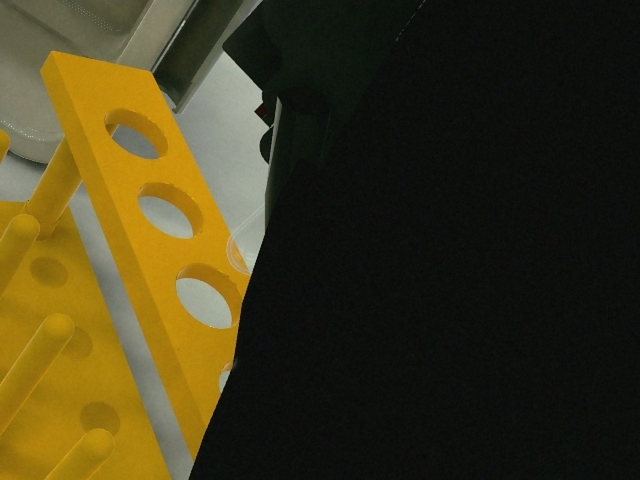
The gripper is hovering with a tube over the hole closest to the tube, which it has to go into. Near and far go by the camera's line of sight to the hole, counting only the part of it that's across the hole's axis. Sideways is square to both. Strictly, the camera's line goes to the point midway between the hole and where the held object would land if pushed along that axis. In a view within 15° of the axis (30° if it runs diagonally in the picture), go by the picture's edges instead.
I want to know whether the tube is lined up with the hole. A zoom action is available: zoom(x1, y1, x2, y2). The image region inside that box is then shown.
zoom(170, 220, 310, 360)
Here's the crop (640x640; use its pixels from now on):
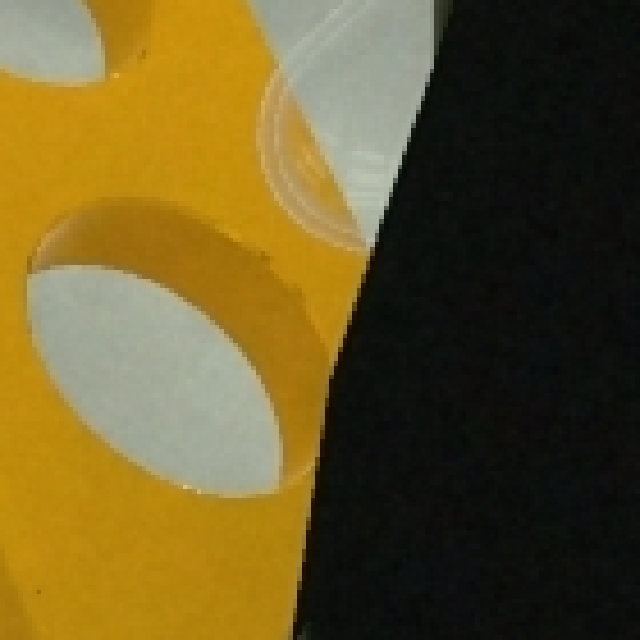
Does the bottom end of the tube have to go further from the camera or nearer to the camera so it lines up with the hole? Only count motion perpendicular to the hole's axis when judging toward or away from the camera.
Nearer
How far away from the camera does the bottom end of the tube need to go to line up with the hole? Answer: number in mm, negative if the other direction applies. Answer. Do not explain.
-5
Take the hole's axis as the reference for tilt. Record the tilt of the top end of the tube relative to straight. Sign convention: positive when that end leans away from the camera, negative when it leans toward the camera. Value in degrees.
16°
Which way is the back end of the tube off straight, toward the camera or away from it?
Away from the camera, by 16°.
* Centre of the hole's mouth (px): (189, 342)
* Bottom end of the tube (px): (296, 207)
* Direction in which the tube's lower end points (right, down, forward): [-0.72, 0.63, 0.28]
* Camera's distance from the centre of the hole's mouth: 20.0 cm
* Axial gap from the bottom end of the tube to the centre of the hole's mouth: 10 mm
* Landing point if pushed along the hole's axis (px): (217, 297)
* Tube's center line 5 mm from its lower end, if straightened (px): (338, 160)
